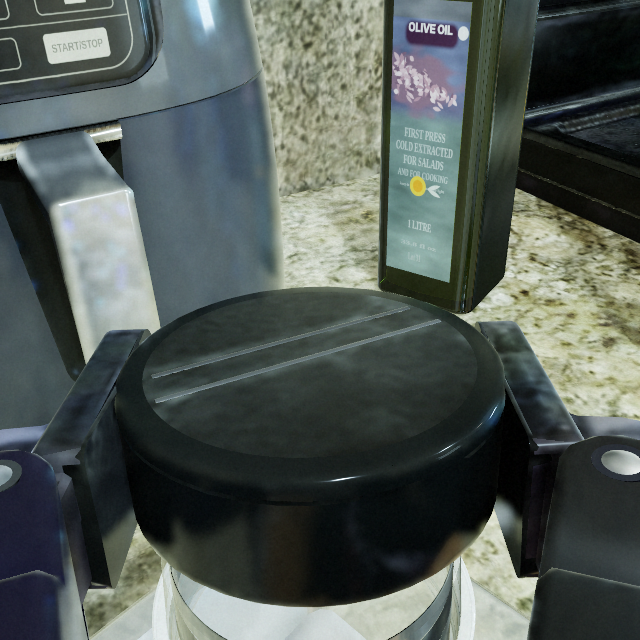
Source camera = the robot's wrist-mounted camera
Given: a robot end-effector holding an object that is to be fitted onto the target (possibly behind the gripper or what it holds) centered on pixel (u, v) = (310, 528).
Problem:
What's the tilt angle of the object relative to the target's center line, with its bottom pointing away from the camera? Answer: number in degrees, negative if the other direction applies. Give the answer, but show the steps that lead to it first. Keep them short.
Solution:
Bottom at (314, 468)
10 mm back along its center line: (312, 414)
If it were straight, that would be at (312, 418)
The difference has a component of 4.6 px away from the camera
At about 4.36 px/mm, that's 4.6 / 4.36 = 1.1 mm
Its tail end leans asin(1.1 / 10) = 6° that way, so its bottom points toward the camera
Answer: -6
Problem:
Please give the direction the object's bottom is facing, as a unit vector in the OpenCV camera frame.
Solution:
[0.03, 0.90, 0.44]
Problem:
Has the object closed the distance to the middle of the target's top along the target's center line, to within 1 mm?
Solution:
No
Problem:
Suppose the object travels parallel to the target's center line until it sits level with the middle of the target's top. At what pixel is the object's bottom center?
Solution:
(316, 528)
